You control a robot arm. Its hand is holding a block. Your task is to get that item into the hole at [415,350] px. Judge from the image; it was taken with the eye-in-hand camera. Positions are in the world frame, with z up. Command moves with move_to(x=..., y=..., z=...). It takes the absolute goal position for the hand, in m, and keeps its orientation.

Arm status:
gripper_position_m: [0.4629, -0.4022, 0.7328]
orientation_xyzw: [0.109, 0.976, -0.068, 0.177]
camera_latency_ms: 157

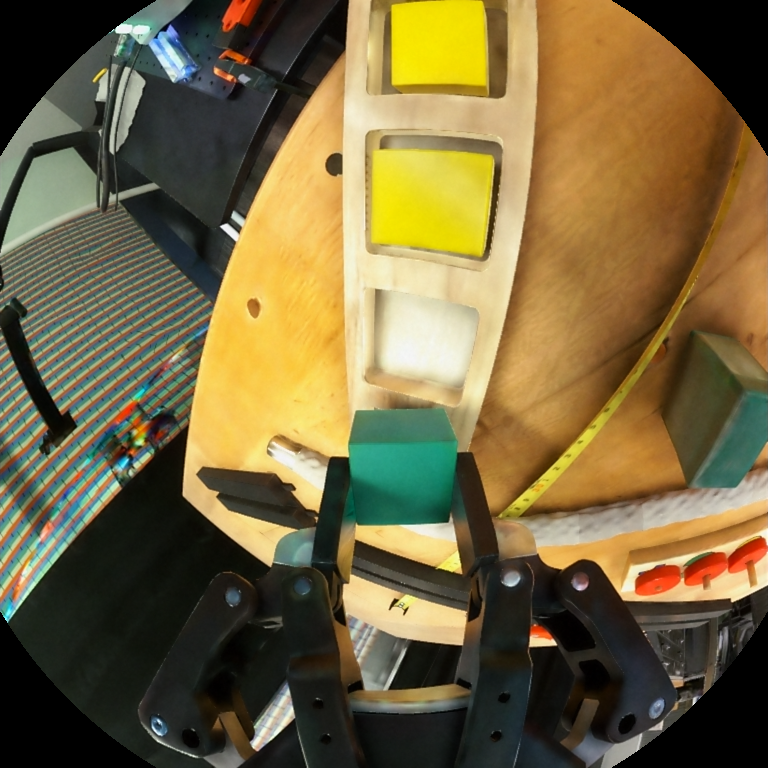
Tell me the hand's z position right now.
0.7328
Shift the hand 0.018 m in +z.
move_to(x=0.4629, y=-0.4022, z=0.7508)
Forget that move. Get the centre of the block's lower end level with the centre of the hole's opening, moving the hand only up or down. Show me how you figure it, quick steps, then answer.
Now at [0.4629, -0.4022, 0.7328]
Move by [0.0000, 0.0000, -0.0138]
x: 0.4629 + 0.0000 = 0.4629
y: -0.4022 + 0.0000 = -0.4022
z: 0.7328 - 0.0138 = 0.7190
Answer: move_to(x=0.4629, y=-0.4022, z=0.7190)
